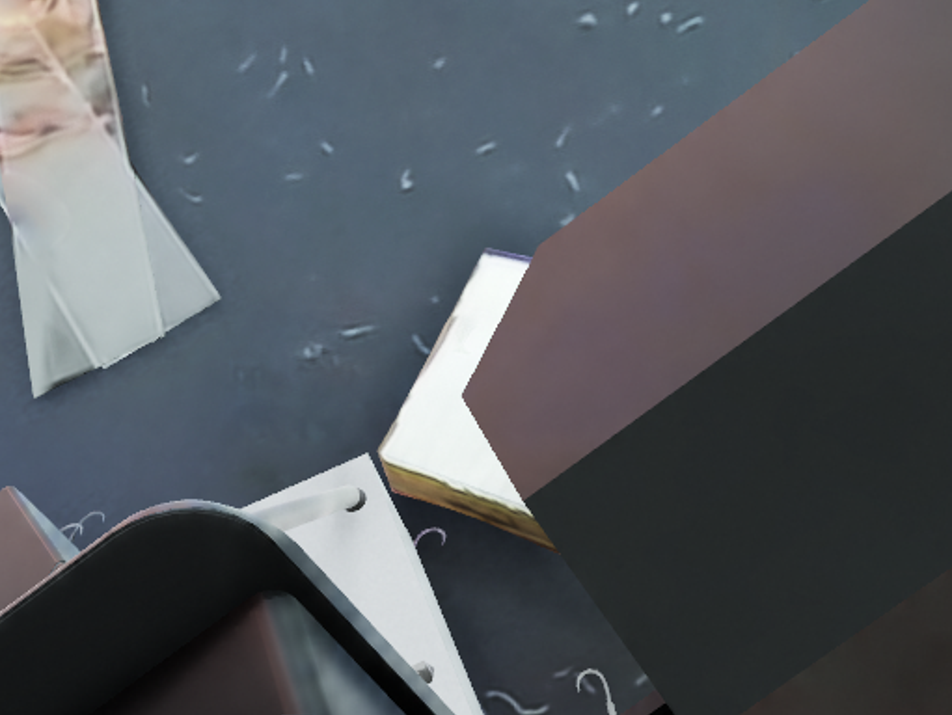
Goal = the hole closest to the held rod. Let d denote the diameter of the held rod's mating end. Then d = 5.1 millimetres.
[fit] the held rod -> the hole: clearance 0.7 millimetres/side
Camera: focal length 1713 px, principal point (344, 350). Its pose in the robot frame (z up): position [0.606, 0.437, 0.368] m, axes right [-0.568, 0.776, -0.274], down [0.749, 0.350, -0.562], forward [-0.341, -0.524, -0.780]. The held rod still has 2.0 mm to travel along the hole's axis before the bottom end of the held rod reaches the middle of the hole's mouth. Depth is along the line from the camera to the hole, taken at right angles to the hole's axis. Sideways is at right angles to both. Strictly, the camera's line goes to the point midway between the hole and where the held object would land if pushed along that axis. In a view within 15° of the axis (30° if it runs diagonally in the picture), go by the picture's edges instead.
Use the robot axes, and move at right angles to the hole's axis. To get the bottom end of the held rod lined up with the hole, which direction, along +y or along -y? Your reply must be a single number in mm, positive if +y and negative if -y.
0.3
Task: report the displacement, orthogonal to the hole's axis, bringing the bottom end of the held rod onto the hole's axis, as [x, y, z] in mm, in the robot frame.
[-0.3, 0.3, 0.0]
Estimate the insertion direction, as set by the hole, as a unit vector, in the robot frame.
[0.00, 0.00, -1.00]
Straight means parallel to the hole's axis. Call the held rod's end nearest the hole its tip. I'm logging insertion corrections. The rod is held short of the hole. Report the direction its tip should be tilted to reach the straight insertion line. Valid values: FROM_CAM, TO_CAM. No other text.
TO_CAM
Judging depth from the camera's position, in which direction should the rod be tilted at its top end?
Away from the camera's position
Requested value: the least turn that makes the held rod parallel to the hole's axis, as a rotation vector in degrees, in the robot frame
[24, -24, 0]
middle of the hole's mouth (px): (353, 499)
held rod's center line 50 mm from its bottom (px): (311, 509)
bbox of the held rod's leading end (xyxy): [338, 485, 359, 507]
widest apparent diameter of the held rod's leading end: 22 px
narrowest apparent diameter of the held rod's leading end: 22 px
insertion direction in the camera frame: [0.27, 0.56, 0.78]
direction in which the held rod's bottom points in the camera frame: [0.15, 0.03, 0.99]
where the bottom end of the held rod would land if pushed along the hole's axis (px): (351, 500)
